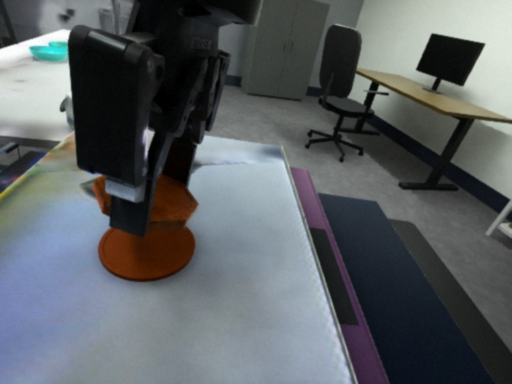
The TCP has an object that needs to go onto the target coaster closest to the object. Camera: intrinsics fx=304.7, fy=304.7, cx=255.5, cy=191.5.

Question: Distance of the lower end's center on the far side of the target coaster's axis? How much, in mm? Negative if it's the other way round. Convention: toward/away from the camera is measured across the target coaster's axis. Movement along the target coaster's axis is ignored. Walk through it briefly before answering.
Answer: Lower end at (147, 200), target coaster at (149, 242)
Gap along the axis ≈ 33.2 mm
Pushed straight on, it lands at (147, 237)
Its miss has a component of 5.4 px further from the camera
Scale that way ≈ 0.92 px/mm
Offset = 5.4 / 0.92 = 5.9 mm
So: +5.9

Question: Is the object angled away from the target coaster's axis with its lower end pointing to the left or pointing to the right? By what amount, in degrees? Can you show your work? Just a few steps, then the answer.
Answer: Lower end at (147, 200)
10 mm back along its center line: (150, 188)
If it were straight, that would be at (147, 188)
The difference has a component of 3.5 px to the right
At about 1.58 px/mm, that's 3.5 / 1.58 = 2.2 mm
Its tail end leans asin(2.2 / 10) = 13° that way, so its lower end points to the left
So: 13° left

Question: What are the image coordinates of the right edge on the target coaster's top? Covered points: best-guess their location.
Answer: (196, 240)

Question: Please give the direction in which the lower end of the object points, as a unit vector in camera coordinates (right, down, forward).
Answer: [-0.39, 0.82, 0.42]
